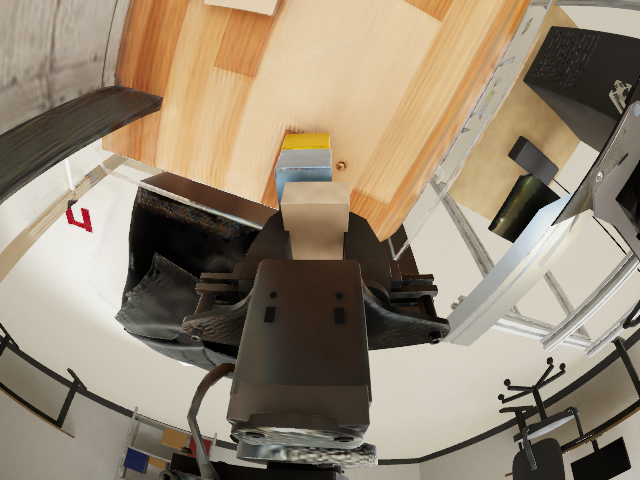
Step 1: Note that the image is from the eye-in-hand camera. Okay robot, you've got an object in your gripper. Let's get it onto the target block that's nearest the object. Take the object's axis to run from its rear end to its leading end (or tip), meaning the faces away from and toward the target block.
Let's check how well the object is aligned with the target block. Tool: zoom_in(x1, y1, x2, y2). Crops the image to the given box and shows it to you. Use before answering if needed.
zoom_in(210, 130, 390, 310)
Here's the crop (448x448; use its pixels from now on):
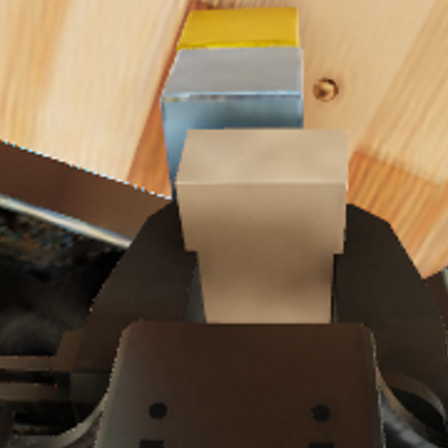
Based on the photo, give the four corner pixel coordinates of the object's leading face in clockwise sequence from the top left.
(187, 127), (348, 127), (334, 329), (214, 327)
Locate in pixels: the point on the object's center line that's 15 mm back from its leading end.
(268, 297)
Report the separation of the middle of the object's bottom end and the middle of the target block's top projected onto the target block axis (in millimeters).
7.0 mm
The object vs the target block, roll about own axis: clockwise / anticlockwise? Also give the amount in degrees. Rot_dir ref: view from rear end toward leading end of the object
clockwise, 1°
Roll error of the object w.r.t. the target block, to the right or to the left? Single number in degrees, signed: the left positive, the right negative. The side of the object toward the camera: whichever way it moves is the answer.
-1
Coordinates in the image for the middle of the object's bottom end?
(271, 242)
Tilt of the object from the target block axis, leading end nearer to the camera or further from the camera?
nearer
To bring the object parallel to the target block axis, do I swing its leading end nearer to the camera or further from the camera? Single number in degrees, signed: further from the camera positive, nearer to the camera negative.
11
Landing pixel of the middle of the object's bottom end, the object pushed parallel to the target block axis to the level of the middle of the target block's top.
(272, 223)
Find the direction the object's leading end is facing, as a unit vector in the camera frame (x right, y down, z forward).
[0.03, -0.75, 0.66]
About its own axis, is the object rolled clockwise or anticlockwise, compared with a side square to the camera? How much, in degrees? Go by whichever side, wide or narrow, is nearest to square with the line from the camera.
anticlockwise, 3°
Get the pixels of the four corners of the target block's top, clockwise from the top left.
(156, 96), (303, 91), (306, 325), (187, 325)
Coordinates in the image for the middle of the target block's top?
(238, 221)
